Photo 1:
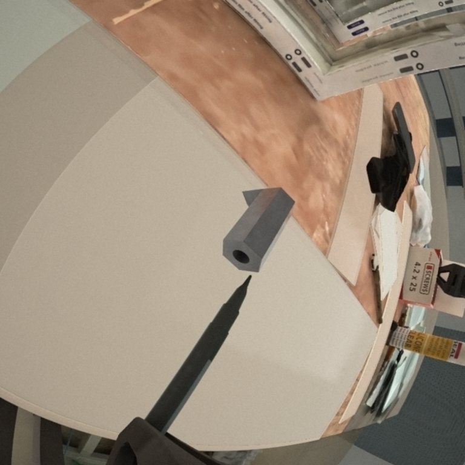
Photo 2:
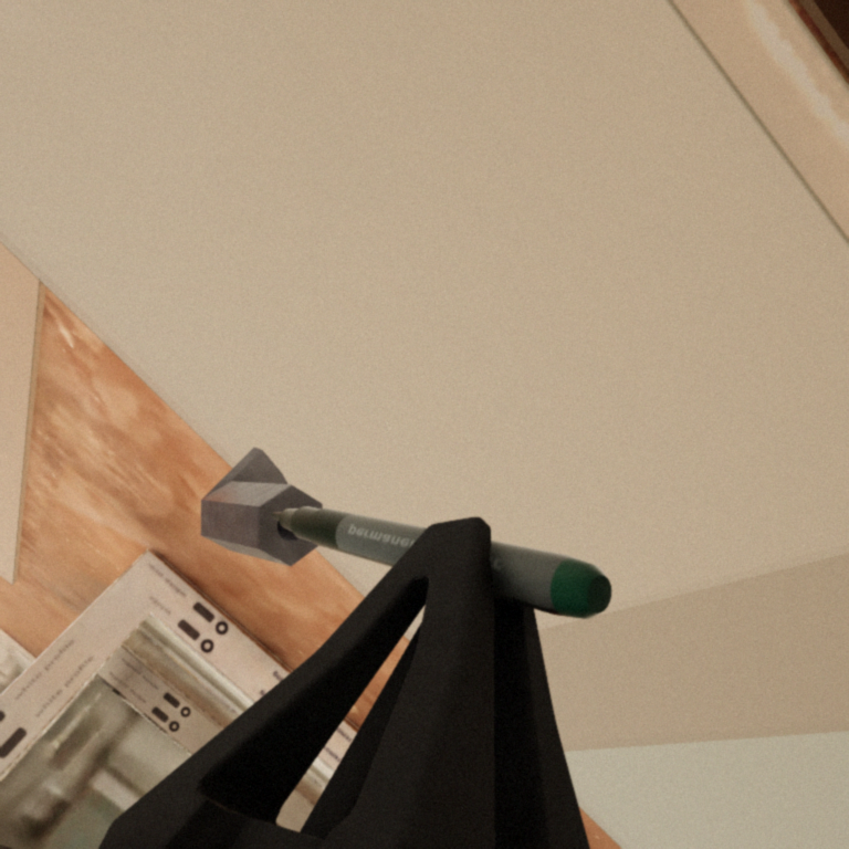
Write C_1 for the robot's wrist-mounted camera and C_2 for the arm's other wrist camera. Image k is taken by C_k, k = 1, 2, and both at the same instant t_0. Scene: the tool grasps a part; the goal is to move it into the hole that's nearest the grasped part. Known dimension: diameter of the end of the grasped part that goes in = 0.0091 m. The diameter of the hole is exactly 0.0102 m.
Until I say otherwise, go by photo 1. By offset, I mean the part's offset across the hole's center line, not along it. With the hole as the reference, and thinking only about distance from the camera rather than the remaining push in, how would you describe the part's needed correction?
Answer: Closer to the camera
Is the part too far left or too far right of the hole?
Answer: right
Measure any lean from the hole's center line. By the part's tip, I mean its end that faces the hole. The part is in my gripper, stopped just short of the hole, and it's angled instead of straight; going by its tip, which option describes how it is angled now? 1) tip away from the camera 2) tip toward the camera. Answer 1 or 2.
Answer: 1
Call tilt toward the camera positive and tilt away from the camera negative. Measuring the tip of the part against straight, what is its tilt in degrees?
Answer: -2°
